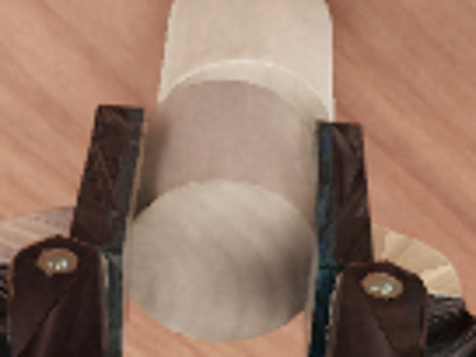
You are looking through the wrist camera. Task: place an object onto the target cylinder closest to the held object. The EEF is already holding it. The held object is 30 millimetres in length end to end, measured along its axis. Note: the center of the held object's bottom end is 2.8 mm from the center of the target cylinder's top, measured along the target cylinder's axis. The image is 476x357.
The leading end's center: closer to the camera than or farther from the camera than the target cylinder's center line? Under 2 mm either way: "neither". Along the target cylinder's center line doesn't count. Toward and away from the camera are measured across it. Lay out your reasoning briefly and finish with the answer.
Leading end at [225, 156], target cylinder at [244, 133]
Gap along the axis ≈ 2.8 mm
Pushed straight on, it lands at [226, 144]
Its miss has a component of 12.3 px farther from the camera
Scale that way ≈ 4.7 px/mm
Offset = 12.3 / 4.7 = 2.6 mm
Answer: Farther
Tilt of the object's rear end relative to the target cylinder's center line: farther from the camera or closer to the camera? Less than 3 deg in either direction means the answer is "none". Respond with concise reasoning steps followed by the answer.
If it were straight, the object would be seen about 41° from end-on
It's seen about 32° from end-on
Its rear end leans 41 - 32 = 9° closer to the camera, so its leading end points farther from the camera
Answer: Closer
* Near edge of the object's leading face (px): [230, 77]
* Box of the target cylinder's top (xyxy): [154, 61, 333, 198]
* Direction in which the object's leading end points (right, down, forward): [0.01, -0.53, 0.85]
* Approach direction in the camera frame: [0.03, -0.67, 0.75]
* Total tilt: 10 deg
